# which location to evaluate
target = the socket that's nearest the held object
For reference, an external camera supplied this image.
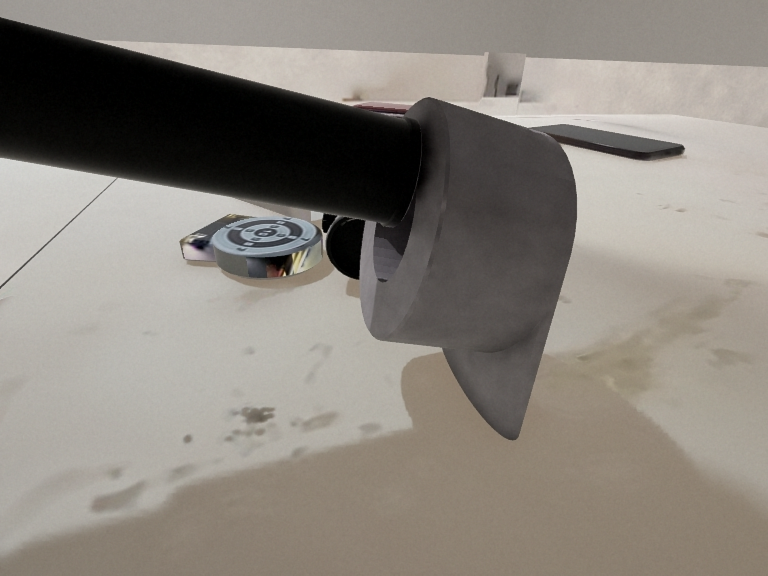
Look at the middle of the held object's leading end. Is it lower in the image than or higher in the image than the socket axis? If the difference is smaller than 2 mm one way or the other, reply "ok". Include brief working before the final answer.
Leading end at (402, 175), socket at (391, 222)
Gap along the axis ≈ 0.8 mm
Pushed straight in, it lands at (405, 175)
Its miss has a component of 48.3 px up in the image
Scale that way ≈ 4.55 px/mm
Offset = 48.3 / 4.55 = 10.6 mm
So: higher
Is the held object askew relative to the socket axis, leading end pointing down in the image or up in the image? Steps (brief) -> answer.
Leading end at (402, 175)
50 mm back along its center line: (146, 121)
If it were straight, that would be at (146, 111)
The difference has a component of 9.4 px down in the image
At about 5.75 px/mm, that's 9.4 / 5.75 = 1.6 mm
Its rear end leans asin(1.6 / 50) = 2° that way, so its leading end points up in the image
So: up
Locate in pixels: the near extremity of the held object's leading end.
(419, 175)
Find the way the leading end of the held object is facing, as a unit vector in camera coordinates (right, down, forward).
[0.95, 0.12, 0.28]
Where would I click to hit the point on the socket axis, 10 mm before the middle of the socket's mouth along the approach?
(349, 213)
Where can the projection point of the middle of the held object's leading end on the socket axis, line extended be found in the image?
(388, 221)
